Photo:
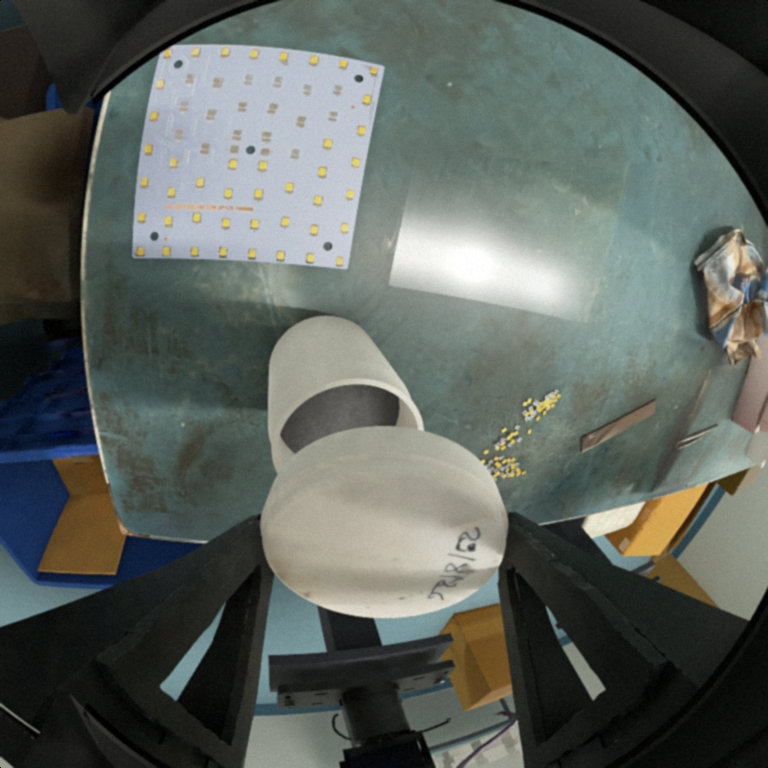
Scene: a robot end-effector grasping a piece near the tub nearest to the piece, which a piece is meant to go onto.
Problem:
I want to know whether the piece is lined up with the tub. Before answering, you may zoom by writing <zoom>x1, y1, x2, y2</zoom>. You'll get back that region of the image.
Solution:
<zoom>60, 250, 490, 680</zoom>
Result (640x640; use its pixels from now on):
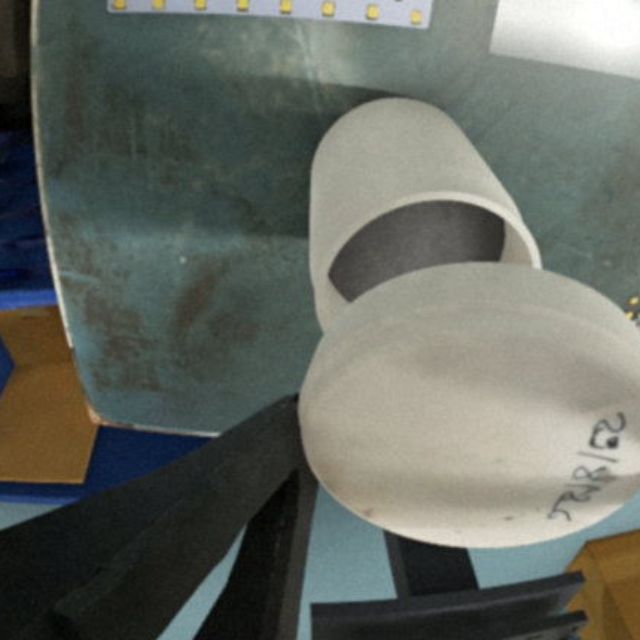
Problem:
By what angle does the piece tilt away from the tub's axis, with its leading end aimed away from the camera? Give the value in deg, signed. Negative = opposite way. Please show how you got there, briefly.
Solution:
Leading end at (482, 400)
10 mm back along its center line: (482, 443)
If it were straight, that would be at (498, 441)
The difference has a component of 2.2 px toward the camera
At about 3.34 px/mm, that's 2.2 / 3.34 = 0.7 mm
Its rear end leans asin(0.7 / 10) = 4° that way, so its leading end points away from the camera
Answer: 4
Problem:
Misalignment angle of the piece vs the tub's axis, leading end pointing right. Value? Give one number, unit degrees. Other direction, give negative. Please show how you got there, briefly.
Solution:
Leading end at (482, 400)
10 mm back along its center line: (482, 443)
If it were straight, that would be at (498, 441)
The difference has a component of 15.6 px left
At about 5.88 px/mm, that's 15.6 / 5.88 = 2.7 mm
Its rear end leans asin(2.7 / 10) = 16° that way, so its leading end points right
Answer: 16
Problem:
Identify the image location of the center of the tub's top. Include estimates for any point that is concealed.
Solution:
(431, 296)
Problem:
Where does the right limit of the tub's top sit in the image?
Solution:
(540, 258)
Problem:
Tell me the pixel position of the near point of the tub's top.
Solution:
(397, 197)
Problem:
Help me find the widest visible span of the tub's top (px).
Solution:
229 px
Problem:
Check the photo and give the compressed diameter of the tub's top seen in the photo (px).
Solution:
181 px
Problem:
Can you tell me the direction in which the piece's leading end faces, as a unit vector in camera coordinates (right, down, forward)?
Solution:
[0.01, -0.46, 0.89]
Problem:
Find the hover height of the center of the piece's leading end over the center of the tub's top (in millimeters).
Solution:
33.6 mm
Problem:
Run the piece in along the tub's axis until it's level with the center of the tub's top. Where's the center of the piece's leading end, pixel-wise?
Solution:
(443, 294)
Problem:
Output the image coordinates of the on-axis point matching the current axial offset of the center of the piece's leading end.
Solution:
(468, 403)
